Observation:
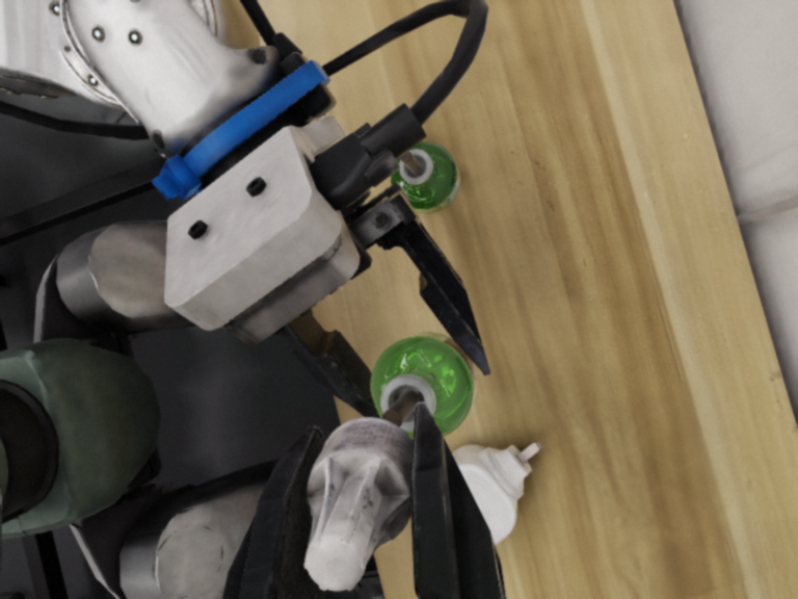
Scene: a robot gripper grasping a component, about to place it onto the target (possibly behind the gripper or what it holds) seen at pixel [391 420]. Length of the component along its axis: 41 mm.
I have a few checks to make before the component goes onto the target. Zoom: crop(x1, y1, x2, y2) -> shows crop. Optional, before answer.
crop(270, 370, 440, 540)
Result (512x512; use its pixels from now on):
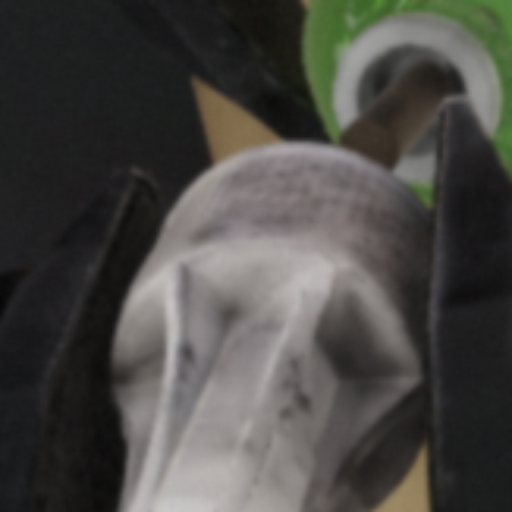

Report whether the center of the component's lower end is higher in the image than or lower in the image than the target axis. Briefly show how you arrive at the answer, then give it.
Leading end at (305,287), target at (367,151)
Gap along the axis ≈ 29.2 mm
Pushed straight on, it lands at (380,192)
Its miss has a component of 40.6 px down in the image
Scale that way ≈ 9.02 px/mm
Offset = 40.6 / 9.02 = 4.5 mm
Final answer: Lower

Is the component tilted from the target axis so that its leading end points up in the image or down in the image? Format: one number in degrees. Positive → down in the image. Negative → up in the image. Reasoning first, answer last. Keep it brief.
Leading end at (305,287)
30 mm back along its center line: (229,491)
If it were straight, that would be at (187,437)
The difference has a component of 52.0 px down in the image
At about 13.83 px/mm, that's 52.0 / 13.83 = 3.8 mm
Its back end leans asin(3.8 / 30) = 7° that way, so its leading end points up in the image
Final answer: -7

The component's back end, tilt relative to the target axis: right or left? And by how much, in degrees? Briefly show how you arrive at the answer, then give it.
Leading end at (305,287)
30 mm back along its center line: (229,491)
If it were straight, that would be at (187,437)
The difference has a component of 40.2 px right
At about 13.36 px/mm, that's 40.2 / 13.36 = 3.0 mm
Its back end leans asin(3.0 / 30) = 6° that way, so its leading end points left
Final answer: Right, 6°

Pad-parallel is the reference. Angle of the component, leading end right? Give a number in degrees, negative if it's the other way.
1

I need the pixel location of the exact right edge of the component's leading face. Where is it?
(459,292)

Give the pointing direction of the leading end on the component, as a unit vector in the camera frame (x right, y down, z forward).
[0.13, -0.16, 0.98]

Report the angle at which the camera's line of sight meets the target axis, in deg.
21°

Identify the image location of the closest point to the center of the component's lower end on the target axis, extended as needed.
(290,237)
